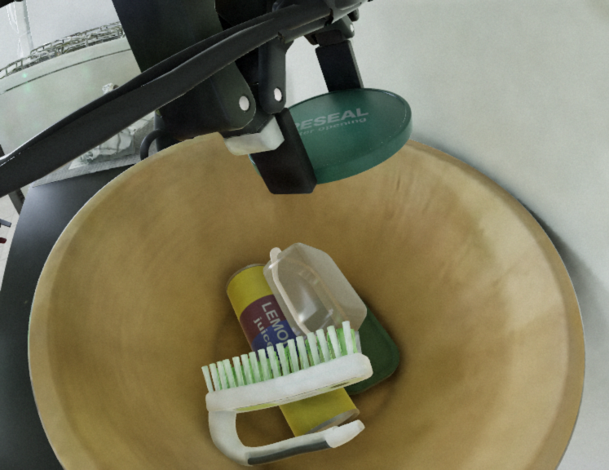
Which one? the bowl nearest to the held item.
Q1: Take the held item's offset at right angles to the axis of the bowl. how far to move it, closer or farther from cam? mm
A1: closer, 37 mm
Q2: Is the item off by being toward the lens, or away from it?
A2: Away from the lens, 37 mm.
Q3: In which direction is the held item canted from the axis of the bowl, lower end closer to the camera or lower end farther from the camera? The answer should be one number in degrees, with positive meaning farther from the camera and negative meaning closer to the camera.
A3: 3.5
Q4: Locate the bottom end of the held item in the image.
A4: [330, 133]
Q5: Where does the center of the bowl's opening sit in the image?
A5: [318, 241]
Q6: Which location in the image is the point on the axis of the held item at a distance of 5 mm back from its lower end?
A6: [327, 125]
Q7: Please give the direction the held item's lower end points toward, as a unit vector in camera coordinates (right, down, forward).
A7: [0.29, 0.67, 0.68]
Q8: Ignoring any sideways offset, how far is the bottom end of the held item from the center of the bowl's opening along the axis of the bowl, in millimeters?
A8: 43 mm
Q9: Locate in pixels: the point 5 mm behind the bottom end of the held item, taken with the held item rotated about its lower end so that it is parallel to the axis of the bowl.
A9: [330, 125]
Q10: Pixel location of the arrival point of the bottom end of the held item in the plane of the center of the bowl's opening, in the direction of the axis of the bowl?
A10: [323, 198]
